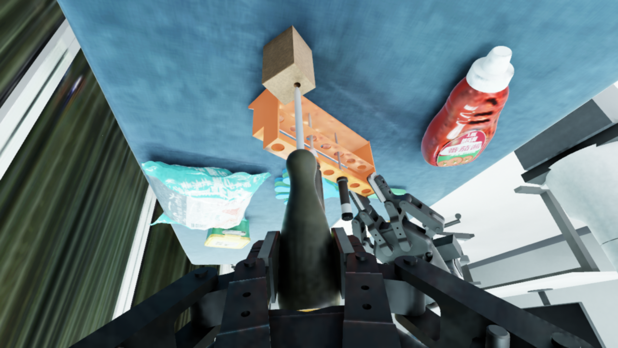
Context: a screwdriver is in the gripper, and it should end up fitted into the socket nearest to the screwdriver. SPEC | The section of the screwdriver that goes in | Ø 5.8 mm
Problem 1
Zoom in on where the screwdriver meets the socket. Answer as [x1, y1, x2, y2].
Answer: [230, 50, 330, 150]
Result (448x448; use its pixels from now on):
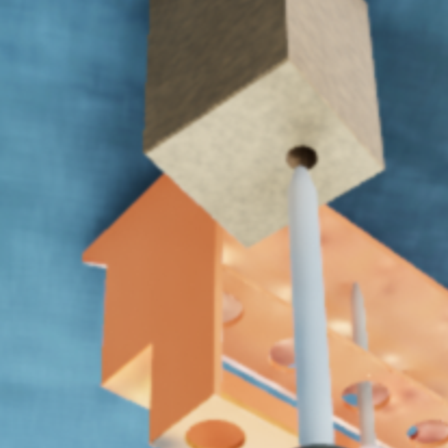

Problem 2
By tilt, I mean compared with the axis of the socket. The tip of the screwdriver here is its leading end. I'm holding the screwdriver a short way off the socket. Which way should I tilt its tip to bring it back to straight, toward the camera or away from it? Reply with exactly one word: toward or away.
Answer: toward

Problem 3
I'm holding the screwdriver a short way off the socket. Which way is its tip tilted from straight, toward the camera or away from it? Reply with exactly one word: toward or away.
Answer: away

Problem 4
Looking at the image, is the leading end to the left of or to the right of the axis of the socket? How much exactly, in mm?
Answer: 0 mm

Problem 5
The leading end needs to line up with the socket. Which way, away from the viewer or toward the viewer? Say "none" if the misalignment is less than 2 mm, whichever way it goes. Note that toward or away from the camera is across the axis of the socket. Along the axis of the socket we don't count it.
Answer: none
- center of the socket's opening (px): (301, 158)
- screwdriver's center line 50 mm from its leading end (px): (311, 346)
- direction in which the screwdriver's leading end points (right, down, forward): [-0.06, -0.80, 0.60]
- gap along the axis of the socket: 4 mm
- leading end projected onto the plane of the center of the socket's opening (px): (299, 157)
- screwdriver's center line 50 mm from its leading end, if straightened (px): (311, 366)
